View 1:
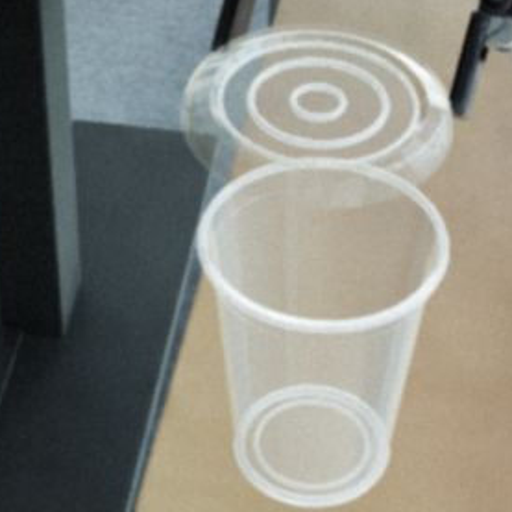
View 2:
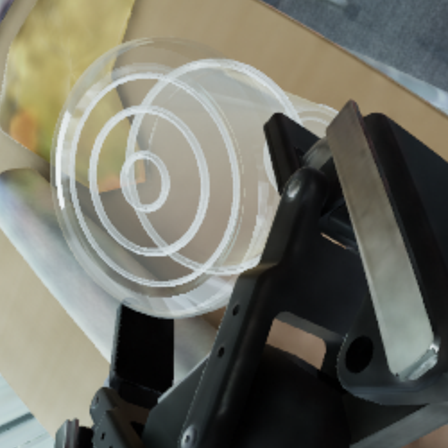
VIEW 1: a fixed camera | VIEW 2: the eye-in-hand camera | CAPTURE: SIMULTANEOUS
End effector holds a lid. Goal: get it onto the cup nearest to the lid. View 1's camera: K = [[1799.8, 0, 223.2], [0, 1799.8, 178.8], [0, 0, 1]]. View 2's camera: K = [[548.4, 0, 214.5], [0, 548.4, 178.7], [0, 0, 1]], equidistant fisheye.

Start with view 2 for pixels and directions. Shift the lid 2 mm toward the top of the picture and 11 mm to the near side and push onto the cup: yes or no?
No. That move goes the wrong way. Move the lid 2 mm toward the top of the picture and 11 mm to the far side. Then guide it straight on.
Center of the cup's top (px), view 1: (323, 237)
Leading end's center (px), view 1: (316, 119)
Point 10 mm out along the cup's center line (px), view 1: (324, 217)
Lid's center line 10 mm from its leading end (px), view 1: (318, 97)
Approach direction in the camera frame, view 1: [0.00, 0.76, 0.65]
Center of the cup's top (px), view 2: (206, 167)
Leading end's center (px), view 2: (159, 178)
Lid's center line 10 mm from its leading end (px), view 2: (140, 182)
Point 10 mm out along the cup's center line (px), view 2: (193, 169)
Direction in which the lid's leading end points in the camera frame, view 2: [0.53, -0.11, 0.84]
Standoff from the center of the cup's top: 47 mm
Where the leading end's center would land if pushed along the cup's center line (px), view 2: (229, 169)
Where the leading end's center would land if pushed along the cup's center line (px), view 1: (311, 217)
